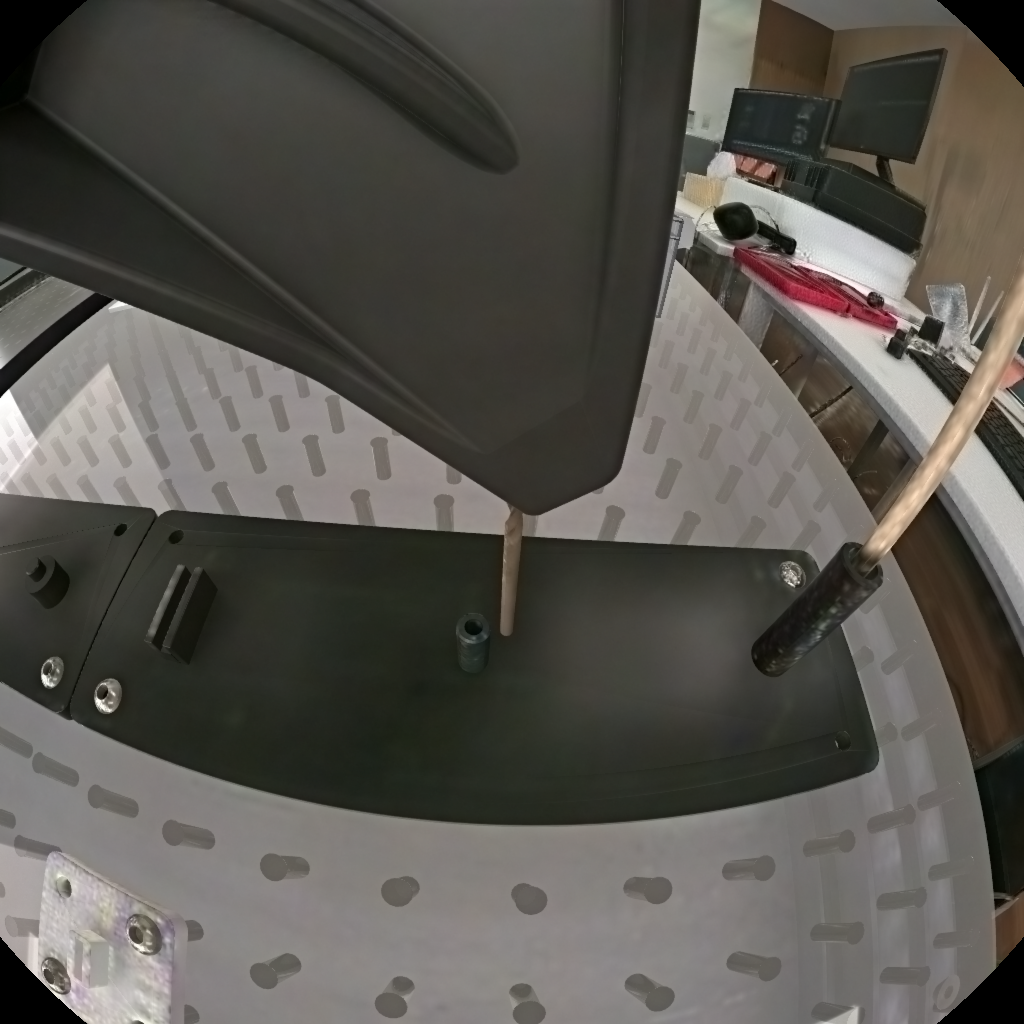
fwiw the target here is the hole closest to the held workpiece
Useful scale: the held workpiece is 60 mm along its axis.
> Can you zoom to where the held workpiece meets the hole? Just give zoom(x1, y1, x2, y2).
zoom(450, 530, 580, 660)
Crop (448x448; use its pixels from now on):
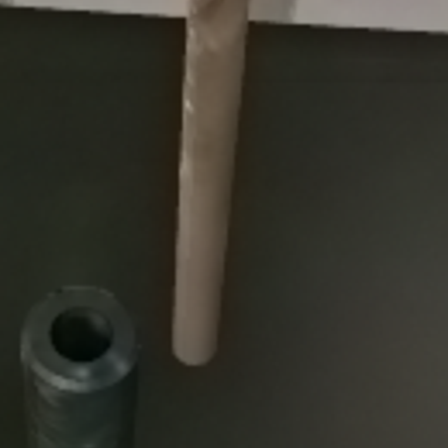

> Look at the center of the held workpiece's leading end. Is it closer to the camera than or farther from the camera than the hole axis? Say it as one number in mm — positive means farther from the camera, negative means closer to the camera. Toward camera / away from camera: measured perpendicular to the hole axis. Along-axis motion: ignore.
-0.4

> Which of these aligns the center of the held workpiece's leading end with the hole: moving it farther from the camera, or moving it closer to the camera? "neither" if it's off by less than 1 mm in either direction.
neither

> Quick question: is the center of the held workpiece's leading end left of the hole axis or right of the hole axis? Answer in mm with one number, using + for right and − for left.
6.0

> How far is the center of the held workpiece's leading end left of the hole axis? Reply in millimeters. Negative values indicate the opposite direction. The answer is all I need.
-6.0

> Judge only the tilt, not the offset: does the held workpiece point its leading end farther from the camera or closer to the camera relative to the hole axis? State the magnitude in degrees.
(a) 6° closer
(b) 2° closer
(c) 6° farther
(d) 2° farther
d

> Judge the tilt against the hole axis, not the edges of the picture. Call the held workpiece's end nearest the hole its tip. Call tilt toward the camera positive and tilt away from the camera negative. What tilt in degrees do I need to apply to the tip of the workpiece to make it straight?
+2°

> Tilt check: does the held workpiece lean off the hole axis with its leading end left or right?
Right

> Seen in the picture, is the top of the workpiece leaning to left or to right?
left
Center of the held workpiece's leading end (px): (194, 347)
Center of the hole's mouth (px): (81, 334)
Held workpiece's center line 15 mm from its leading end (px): (204, 203)
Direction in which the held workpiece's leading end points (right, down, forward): [-0.04, 0.65, 0.76]

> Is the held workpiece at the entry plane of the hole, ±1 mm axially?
Yes
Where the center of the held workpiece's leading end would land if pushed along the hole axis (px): (194, 350)
